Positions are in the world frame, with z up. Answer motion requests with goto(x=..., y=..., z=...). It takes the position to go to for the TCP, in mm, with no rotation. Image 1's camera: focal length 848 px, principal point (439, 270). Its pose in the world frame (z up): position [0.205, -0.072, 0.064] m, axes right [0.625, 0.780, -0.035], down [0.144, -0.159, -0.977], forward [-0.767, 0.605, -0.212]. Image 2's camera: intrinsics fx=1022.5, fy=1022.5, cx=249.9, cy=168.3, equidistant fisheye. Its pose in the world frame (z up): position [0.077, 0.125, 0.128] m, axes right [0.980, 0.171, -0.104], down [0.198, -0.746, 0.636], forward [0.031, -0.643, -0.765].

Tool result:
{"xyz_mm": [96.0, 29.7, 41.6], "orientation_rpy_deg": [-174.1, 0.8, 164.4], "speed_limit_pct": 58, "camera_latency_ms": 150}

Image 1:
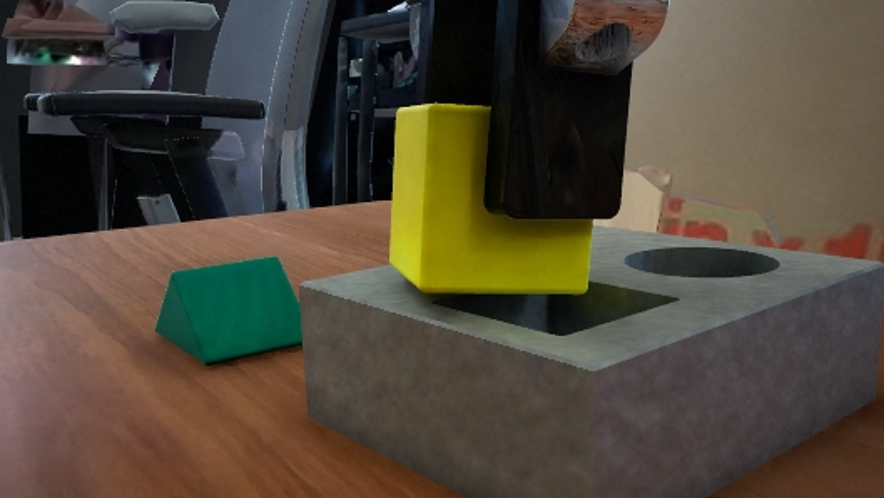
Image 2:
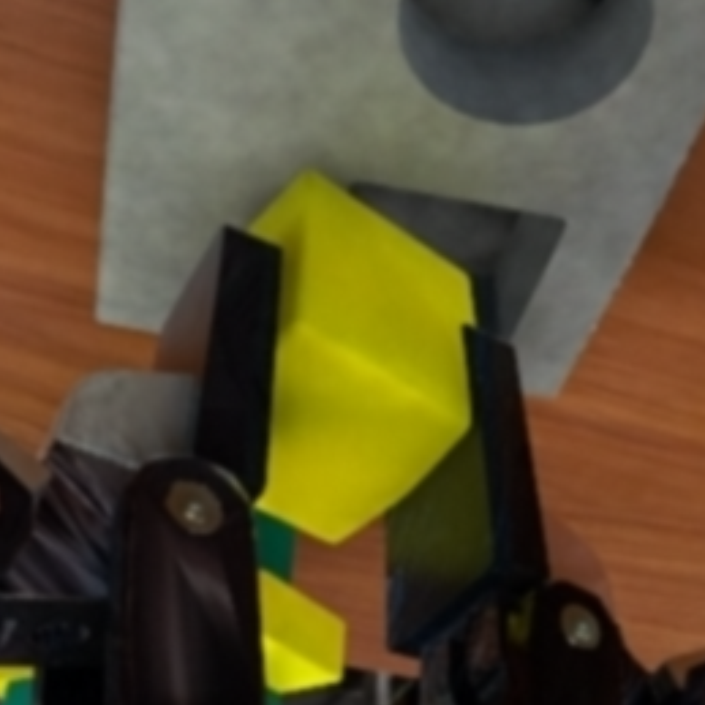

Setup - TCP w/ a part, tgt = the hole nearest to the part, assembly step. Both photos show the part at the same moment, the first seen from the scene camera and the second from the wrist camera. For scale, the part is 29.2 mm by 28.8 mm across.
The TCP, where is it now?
[96.0, 29.7, 41.6]
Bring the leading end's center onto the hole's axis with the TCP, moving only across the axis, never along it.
goto(x=110.6, y=33.0, z=41.6)
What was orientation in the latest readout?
[-174.1, 0.8, 164.4]
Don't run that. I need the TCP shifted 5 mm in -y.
goto(x=96.0, y=24.7, z=41.6)
